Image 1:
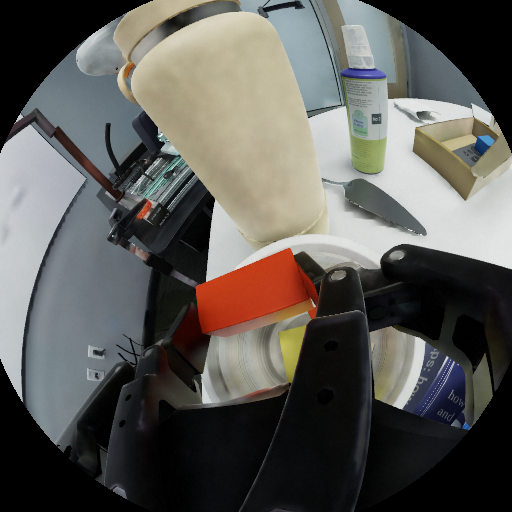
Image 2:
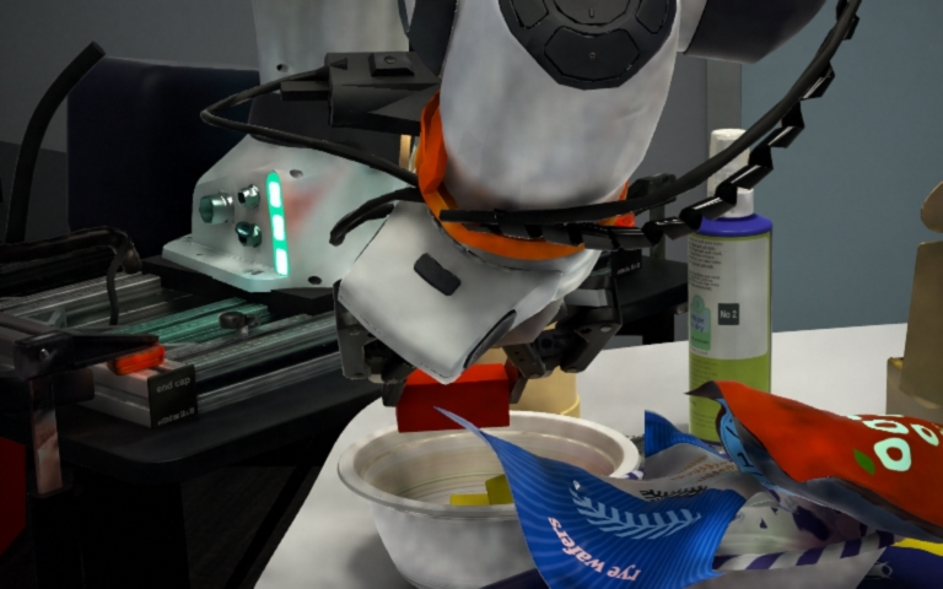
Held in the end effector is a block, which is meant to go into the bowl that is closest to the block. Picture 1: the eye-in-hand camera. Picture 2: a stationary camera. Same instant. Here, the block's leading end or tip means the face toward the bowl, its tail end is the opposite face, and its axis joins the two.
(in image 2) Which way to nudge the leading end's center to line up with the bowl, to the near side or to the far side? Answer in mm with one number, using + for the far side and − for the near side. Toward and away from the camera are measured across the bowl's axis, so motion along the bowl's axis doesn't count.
-30
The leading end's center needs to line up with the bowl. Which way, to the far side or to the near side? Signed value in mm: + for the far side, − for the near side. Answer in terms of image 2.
-30
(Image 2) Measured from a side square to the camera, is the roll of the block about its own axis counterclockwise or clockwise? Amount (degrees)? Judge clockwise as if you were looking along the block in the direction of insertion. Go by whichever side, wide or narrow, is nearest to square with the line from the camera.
4° counterclockwise
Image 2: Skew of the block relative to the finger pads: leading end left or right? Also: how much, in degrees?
4° right
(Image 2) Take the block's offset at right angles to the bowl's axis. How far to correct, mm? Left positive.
-18 mm
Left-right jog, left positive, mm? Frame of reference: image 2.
-18 mm
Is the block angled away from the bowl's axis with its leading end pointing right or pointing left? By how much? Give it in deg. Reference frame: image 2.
0°
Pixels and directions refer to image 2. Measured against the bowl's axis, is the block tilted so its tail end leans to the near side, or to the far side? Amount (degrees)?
0°
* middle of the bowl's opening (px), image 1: (304, 344)
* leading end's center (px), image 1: (261, 303)
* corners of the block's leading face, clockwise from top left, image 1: (218, 297), (298, 266), (314, 308), (225, 337)
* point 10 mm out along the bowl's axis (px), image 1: (301, 344)
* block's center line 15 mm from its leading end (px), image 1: (252, 297)
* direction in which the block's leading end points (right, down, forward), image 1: [0.36, 0.44, 0.82]
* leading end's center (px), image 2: (452, 421)
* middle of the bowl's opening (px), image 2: (488, 456)
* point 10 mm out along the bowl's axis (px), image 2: (487, 438)
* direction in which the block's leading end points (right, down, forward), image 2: [0.03, 0.97, 0.26]
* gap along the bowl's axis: 10 mm
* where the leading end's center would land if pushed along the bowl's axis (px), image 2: (452, 439)
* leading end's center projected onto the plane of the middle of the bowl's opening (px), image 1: (267, 307)
